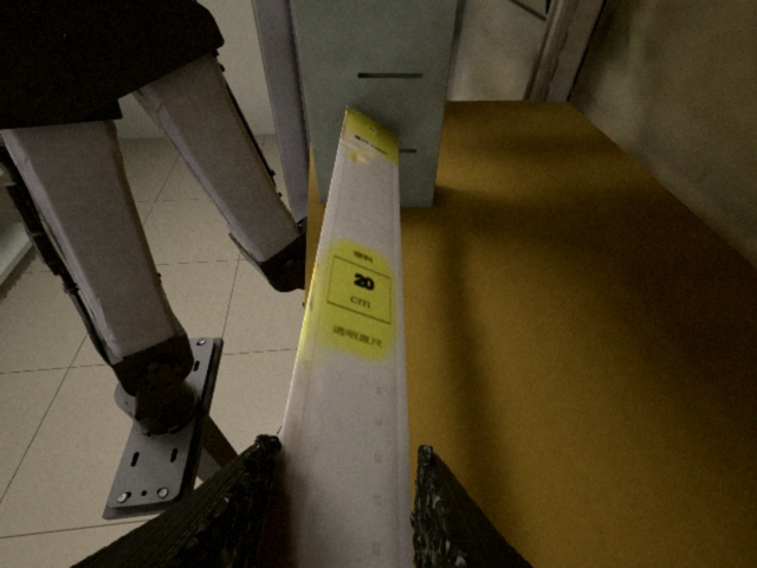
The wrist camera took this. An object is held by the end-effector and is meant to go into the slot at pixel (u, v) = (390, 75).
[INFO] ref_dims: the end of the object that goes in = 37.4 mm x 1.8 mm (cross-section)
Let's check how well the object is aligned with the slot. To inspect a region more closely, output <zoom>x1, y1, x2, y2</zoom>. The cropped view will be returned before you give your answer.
<zoom>260, 50, 460, 250</zoom>
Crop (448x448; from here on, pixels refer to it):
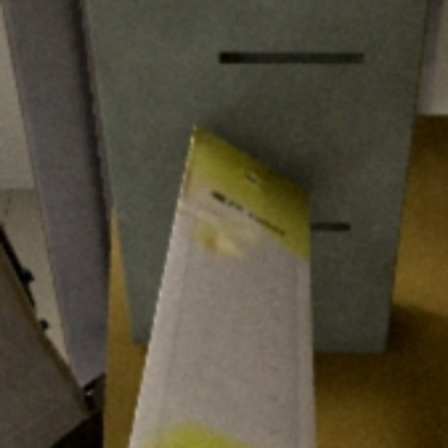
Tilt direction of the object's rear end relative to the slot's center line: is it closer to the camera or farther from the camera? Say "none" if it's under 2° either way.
none
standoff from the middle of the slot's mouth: 2.5 mm
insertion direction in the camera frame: [0.01, -0.73, 0.69]
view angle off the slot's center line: 17.2°
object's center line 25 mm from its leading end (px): (250, 201)
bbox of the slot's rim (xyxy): [218, 51, 363, 63]
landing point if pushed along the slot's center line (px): (253, 156)
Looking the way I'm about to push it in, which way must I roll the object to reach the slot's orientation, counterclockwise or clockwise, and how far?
Counterclockwise, 30.9°.
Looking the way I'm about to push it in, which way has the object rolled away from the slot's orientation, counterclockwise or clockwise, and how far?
Clockwise, 30.9°.
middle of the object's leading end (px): (253, 160)
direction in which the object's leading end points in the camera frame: [0.02, -0.73, 0.68]
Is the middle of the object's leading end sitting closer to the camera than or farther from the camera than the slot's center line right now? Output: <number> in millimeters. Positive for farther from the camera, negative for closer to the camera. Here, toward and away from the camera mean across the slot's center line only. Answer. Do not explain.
26.2
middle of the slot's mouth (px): (291, 57)
